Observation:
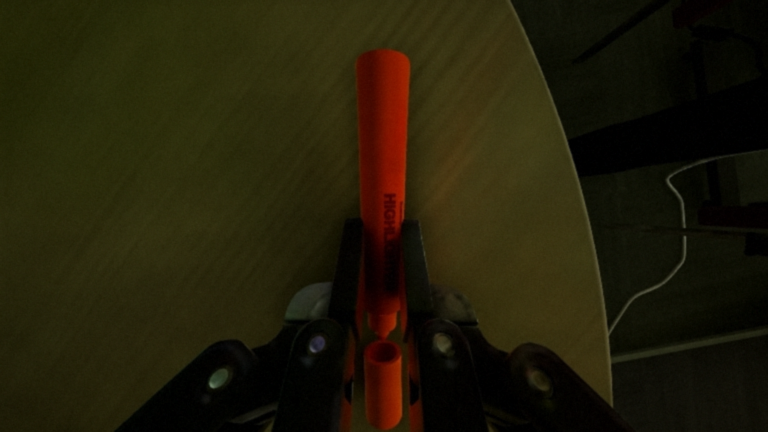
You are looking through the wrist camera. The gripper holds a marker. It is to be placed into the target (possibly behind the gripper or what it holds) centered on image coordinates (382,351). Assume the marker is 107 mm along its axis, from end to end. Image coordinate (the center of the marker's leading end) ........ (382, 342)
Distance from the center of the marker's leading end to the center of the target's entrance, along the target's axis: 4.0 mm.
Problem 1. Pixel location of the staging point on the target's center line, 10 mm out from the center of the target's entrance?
(382, 328)
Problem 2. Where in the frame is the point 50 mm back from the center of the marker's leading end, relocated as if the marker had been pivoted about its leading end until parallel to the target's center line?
(379, 224)
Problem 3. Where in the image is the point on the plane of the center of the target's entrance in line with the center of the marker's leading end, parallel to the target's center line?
(382, 351)
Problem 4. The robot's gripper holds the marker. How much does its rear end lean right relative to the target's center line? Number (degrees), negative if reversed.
1
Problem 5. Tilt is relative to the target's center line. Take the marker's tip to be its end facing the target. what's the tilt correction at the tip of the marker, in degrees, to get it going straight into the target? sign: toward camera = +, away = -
+7°
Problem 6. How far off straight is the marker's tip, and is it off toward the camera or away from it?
7°, away from the camera
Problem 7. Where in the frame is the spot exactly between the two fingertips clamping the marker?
(382, 234)
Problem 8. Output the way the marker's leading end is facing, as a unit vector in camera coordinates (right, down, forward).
[0.00, 0.98, 0.18]
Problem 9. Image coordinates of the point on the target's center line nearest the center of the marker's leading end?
(382, 342)
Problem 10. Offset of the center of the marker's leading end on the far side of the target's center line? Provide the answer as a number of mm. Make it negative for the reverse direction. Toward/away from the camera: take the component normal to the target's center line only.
0.4
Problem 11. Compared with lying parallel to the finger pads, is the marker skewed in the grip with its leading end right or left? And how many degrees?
Right, 1°
